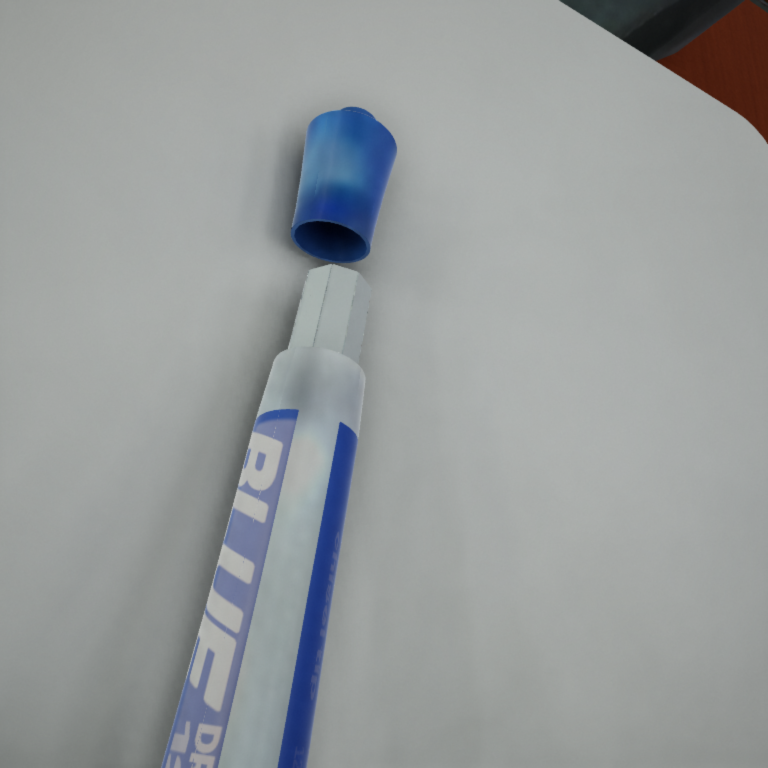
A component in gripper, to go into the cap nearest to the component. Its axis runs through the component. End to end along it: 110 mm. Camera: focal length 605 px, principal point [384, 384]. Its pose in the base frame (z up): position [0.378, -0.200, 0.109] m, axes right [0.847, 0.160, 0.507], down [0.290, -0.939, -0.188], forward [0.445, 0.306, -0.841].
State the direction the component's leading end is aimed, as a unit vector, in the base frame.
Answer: [0.08, 0.98, -0.20]

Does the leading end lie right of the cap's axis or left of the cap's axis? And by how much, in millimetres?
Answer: Right, 3 mm

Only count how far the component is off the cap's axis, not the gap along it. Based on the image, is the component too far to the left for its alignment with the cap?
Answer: No

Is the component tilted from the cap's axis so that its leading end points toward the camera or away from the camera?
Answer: Away

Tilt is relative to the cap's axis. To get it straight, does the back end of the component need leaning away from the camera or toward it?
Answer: Away from the camera

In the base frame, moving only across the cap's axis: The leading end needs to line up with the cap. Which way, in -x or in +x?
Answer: -x

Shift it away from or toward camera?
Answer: Away

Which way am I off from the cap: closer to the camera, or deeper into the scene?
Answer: Closer to the camera.

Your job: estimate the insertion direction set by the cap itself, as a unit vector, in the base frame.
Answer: [0.00, 1.00, 0.00]

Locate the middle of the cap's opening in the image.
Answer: [330, 242]

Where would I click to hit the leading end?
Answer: [337, 287]

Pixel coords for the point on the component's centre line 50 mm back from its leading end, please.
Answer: [280, 552]

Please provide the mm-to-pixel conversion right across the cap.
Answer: 5.2

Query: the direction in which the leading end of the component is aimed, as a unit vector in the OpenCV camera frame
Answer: [0.13, -0.85, 0.50]

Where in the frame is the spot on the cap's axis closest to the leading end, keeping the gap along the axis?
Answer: [320, 287]

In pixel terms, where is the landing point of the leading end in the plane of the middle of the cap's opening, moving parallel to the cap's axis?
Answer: [347, 242]

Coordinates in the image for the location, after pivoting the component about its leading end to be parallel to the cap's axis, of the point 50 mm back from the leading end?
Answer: [280, 561]
